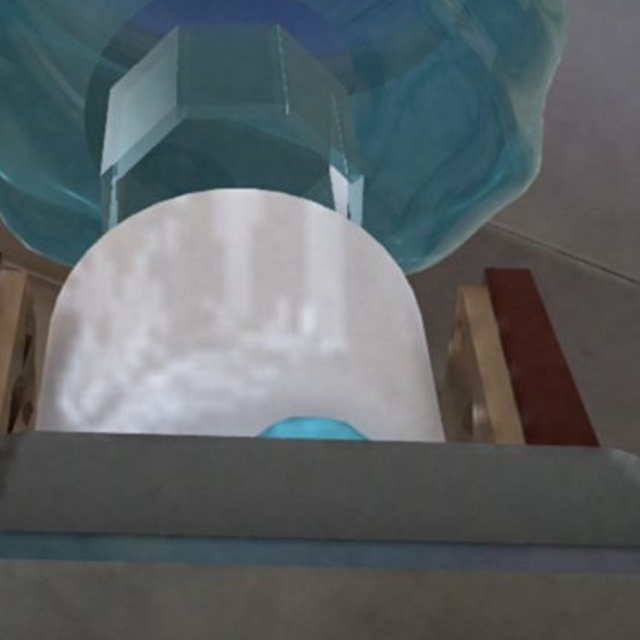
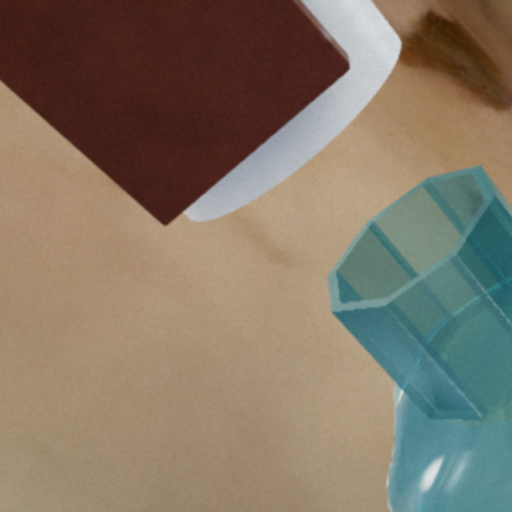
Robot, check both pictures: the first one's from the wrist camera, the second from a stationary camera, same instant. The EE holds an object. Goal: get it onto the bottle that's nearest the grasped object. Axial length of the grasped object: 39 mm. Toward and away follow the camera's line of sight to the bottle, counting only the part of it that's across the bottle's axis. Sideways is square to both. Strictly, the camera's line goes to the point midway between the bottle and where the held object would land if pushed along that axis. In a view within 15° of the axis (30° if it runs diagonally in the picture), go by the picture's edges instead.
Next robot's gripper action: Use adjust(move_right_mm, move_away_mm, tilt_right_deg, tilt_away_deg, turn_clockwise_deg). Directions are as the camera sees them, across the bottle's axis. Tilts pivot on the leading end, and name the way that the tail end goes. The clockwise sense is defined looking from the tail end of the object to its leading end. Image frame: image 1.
adjust(0.1, -2.1, 0, 0, 0)
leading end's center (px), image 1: x=236, y=356
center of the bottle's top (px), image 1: x=231, y=224
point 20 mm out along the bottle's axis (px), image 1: x=236, y=337
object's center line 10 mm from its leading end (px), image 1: x=238, y=426
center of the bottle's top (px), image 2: x=407, y=237
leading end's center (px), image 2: x=290, y=124
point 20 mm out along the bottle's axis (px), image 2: x=302, y=109
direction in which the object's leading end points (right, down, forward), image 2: [0.58, 0.66, 0.47]
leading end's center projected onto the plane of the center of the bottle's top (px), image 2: x=393, y=247
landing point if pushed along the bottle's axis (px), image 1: x=232, y=244
